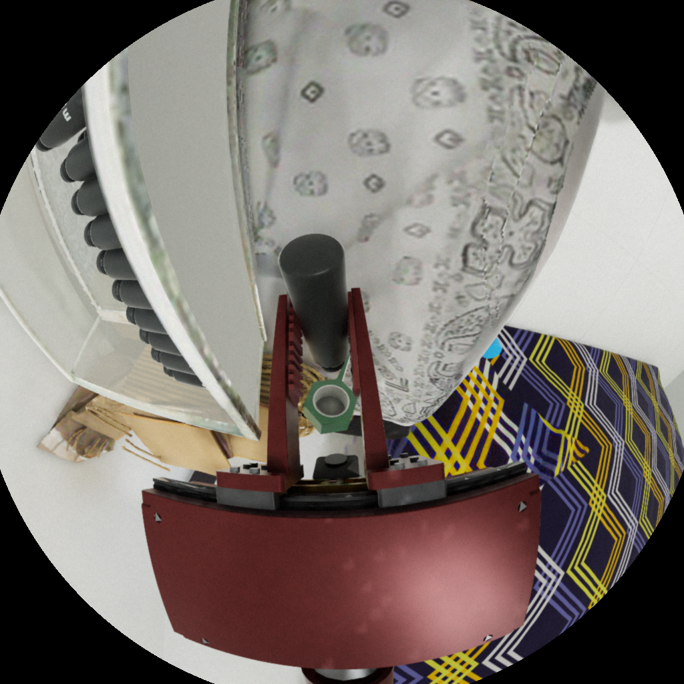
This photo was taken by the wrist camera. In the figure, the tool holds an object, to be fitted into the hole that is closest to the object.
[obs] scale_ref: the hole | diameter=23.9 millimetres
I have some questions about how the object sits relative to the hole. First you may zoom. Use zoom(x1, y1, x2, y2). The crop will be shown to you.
zoom(210, 270, 470, 530)
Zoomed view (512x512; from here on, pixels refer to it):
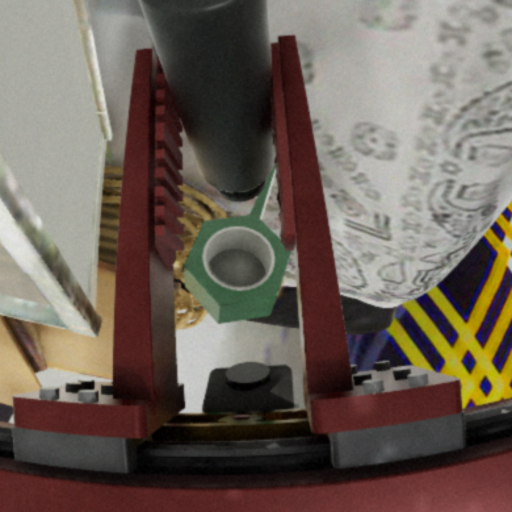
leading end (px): [240, 178]
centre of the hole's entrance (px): [238, 257]
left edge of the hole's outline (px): [206, 252]
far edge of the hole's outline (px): [242, 229]
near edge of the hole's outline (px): [234, 287]
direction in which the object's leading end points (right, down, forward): [0.06, 0.49, 0.87]
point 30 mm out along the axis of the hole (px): [245, 214]
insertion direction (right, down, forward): [-0.11, 0.64, 0.76]
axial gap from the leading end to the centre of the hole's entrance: 34.9 mm
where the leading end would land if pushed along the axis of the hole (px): [233, 233]
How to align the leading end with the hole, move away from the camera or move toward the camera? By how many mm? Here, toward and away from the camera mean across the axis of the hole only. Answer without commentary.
toward, 9.7 mm
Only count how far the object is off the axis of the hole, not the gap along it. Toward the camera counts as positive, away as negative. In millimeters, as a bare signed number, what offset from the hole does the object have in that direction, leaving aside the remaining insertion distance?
-9.7
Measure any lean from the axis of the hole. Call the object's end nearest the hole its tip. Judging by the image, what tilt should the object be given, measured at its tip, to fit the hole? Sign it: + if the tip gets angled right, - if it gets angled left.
-8°
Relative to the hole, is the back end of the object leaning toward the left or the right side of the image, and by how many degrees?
Toward the left side, 8 degrees
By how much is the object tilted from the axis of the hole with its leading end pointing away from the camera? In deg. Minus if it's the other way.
12
